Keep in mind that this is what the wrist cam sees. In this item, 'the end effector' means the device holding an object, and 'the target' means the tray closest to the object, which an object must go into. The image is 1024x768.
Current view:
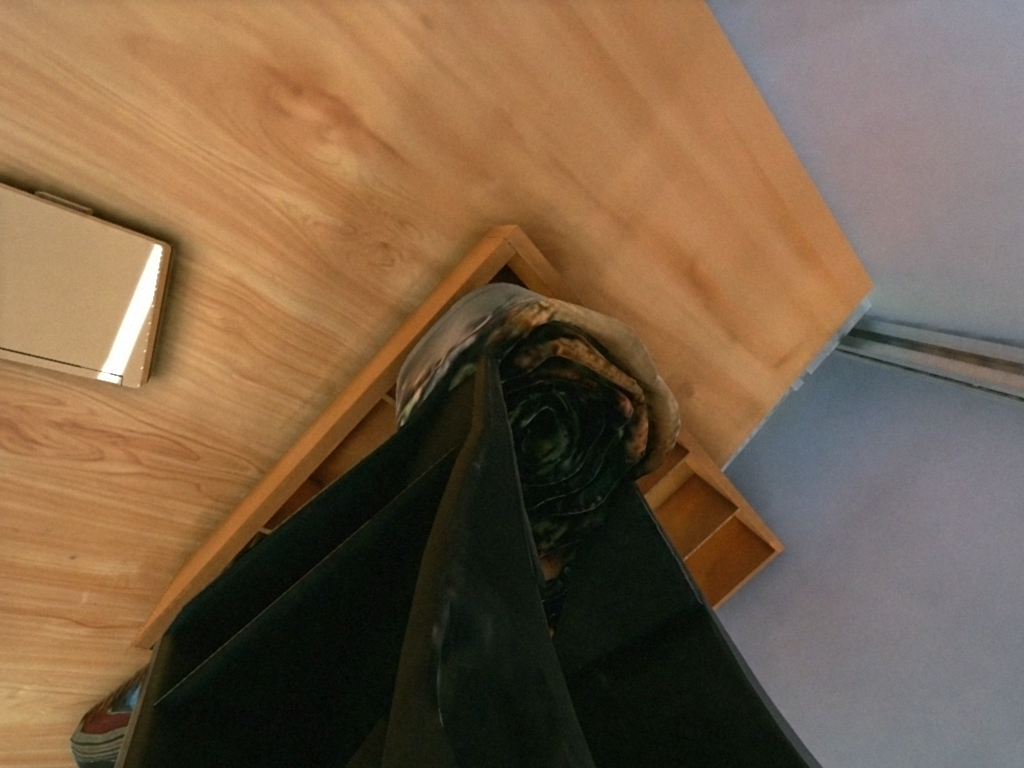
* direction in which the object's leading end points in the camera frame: [-0.29, -0.36, 0.89]
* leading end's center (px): [499, 384]
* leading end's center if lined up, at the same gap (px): [515, 384]
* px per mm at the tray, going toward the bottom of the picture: 2.0
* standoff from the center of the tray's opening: 3.1 mm
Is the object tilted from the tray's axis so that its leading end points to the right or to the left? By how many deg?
0 degrees
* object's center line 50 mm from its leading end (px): [537, 439]
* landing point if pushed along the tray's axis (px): [497, 381]
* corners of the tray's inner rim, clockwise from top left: [516, 250], [621, 371], [511, 481], [384, 393]
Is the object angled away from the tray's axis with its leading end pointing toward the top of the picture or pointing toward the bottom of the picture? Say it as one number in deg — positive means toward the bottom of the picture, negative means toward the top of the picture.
+1
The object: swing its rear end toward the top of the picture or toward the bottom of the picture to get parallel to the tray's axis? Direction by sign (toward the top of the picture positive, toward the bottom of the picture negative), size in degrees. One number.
-1
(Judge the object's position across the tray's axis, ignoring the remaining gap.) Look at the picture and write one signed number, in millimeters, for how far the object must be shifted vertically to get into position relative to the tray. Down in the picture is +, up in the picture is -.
+1.0 mm
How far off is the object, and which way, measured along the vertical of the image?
1.0 mm toward the top
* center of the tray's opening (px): [513, 381]
